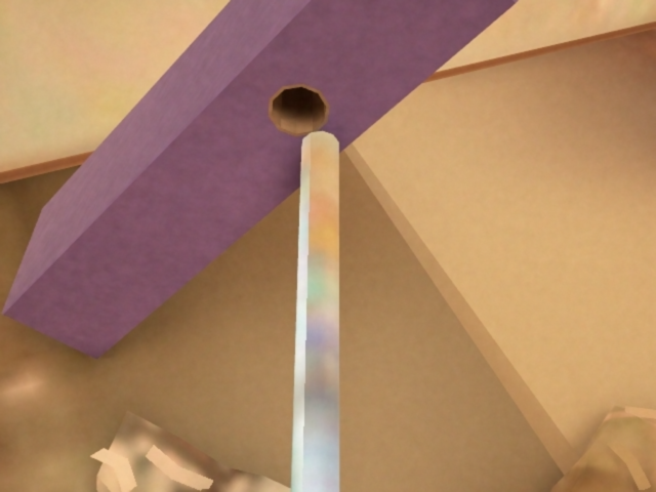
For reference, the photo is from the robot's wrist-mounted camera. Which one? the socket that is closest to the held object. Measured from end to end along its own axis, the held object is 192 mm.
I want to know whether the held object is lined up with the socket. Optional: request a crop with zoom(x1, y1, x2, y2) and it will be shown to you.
zoom(170, 30, 440, 300)
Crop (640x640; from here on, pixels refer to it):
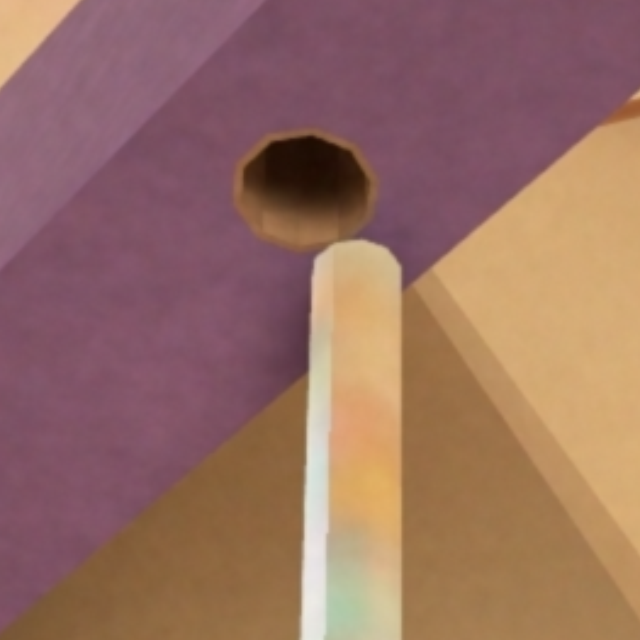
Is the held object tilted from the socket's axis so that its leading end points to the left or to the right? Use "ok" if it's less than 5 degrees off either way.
ok
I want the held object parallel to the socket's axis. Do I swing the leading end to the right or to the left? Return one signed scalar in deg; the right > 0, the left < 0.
-1
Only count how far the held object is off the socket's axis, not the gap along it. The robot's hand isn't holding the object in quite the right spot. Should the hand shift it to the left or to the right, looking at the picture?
It should shift it to the left.
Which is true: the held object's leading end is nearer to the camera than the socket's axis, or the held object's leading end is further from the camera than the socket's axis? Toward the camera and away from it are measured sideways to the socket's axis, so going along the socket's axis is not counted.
further
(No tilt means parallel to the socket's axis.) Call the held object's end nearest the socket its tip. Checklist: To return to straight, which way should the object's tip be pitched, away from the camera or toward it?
The tip should be pitched 8° away from the camera.
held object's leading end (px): (356, 256)
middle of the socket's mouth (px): (305, 191)
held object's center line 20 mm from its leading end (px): (353, 464)
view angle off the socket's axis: 34 degrees
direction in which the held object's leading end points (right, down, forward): [0.00, -0.79, 0.62]
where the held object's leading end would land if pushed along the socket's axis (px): (356, 241)
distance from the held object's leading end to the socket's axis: 6 mm
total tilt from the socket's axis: 8 degrees
